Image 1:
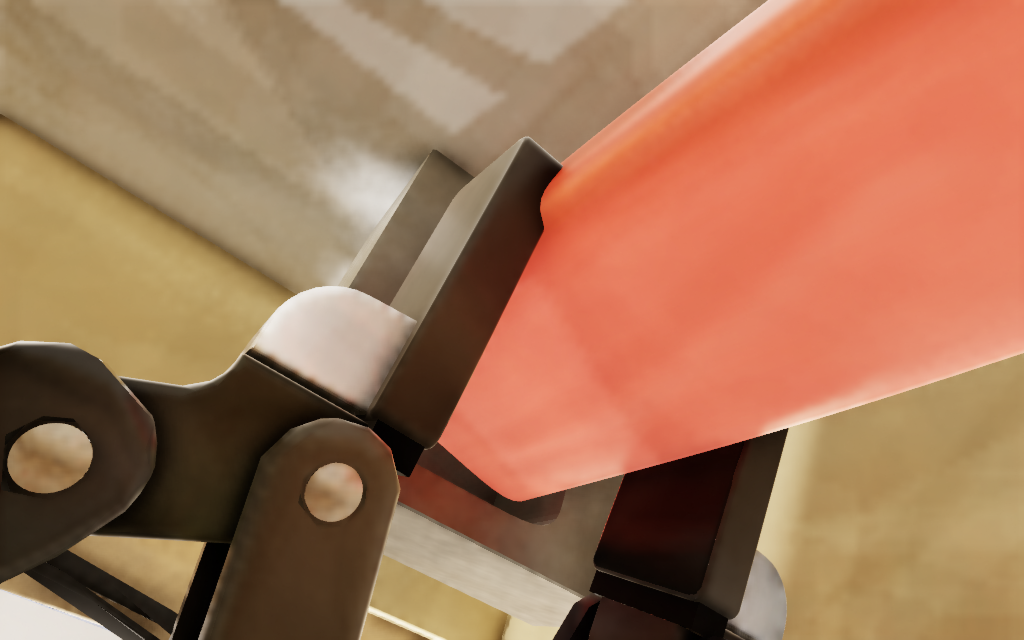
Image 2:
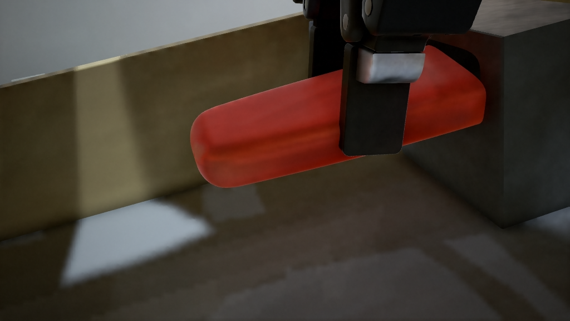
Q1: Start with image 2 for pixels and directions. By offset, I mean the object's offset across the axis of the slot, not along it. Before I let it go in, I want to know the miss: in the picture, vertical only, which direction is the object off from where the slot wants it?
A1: Down
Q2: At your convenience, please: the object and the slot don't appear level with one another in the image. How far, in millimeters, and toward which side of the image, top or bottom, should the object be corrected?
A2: Toward the top, 6 mm
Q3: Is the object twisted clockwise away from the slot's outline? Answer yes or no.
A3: Yes
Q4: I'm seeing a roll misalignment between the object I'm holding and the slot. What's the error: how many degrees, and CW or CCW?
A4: 12° CW
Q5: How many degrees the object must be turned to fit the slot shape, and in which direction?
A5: 12° counterclockwise
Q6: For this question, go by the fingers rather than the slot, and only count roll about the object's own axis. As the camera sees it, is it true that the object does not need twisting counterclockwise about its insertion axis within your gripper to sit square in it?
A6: No
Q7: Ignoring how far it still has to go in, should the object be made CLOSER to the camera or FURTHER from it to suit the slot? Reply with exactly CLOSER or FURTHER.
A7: FURTHER
